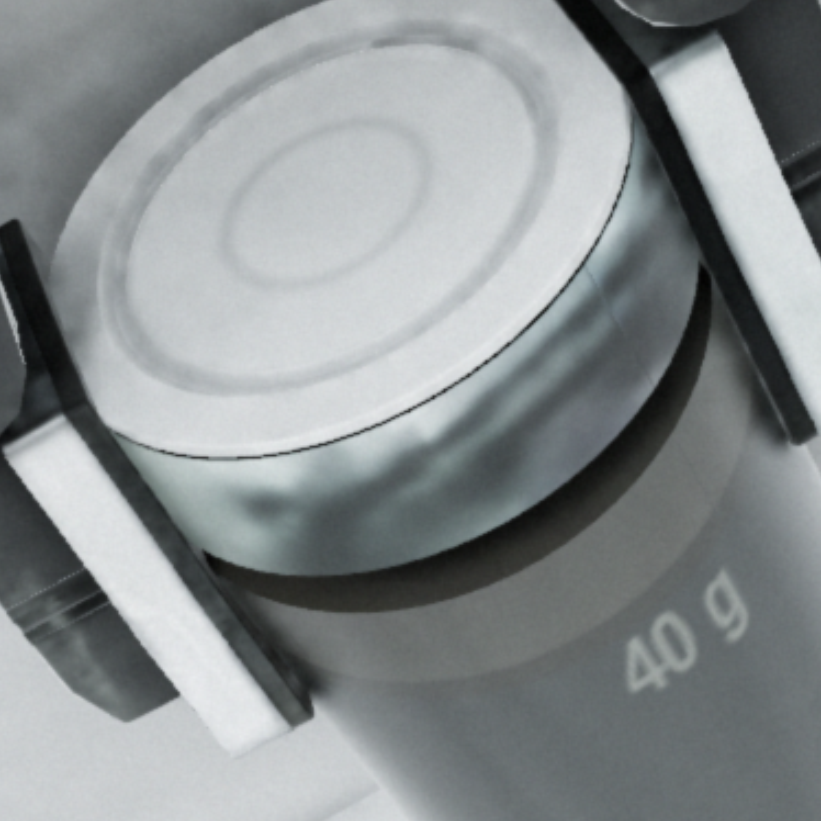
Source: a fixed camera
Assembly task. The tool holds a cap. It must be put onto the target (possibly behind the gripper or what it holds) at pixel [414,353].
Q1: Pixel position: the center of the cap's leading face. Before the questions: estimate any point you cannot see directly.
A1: [403, 330]
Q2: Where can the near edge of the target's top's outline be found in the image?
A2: [545, 559]
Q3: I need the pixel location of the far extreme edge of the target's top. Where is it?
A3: [302, 175]
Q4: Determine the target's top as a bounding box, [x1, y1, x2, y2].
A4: [144, 116, 711, 613]
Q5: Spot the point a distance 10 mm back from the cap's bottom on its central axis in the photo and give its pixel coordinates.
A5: [341, 230]
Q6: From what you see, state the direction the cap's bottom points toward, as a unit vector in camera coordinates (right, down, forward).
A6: [0.49, 0.63, 0.61]
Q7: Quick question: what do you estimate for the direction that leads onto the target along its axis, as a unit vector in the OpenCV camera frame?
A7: [0.46, 0.55, 0.69]
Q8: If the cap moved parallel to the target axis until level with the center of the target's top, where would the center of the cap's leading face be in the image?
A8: [418, 354]
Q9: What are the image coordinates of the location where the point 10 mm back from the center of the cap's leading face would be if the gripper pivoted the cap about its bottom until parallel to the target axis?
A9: [347, 242]
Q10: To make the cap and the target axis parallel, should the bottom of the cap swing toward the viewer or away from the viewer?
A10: Away
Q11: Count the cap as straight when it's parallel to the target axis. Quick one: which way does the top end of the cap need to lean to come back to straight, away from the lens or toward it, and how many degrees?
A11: Toward the lens, 7°
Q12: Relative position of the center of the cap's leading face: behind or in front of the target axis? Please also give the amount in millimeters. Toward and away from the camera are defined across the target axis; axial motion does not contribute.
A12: 0 mm
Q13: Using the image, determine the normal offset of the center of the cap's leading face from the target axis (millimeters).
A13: 0 mm
